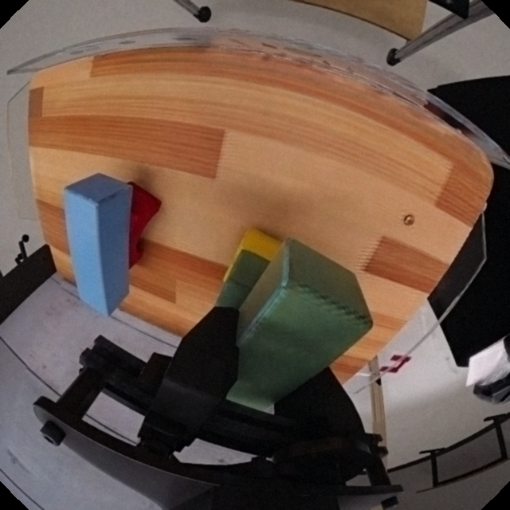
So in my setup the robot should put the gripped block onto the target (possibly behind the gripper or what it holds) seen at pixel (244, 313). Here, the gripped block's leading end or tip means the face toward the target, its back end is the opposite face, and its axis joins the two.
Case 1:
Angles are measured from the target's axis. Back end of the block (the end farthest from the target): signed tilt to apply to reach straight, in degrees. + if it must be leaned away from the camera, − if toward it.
5°
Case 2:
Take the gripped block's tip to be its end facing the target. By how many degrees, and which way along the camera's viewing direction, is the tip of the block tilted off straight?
5° away from the camera
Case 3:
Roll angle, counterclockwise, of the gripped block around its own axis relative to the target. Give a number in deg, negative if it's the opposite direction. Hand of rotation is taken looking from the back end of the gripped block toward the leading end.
-8
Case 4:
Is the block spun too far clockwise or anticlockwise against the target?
clockwise
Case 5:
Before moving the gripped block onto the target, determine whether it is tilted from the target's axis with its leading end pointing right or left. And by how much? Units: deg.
Left, 3 degrees
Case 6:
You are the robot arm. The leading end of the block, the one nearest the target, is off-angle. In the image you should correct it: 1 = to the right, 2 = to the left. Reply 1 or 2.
1
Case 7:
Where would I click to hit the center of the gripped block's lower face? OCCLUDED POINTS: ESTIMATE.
(264, 329)
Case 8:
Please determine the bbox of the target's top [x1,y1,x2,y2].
[208, 278, 285, 340]
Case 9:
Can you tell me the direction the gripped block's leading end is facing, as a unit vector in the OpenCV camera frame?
[0.13, -0.45, 0.88]
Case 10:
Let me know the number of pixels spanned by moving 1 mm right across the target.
2.1
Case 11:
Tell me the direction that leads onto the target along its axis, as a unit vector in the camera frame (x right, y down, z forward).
[0.20, -0.51, 0.83]
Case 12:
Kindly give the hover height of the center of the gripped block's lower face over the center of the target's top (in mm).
7.9 mm
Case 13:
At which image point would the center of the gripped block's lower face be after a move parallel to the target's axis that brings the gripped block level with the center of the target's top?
(267, 316)
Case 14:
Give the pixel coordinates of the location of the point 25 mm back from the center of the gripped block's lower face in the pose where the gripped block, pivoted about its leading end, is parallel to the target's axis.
(252, 378)
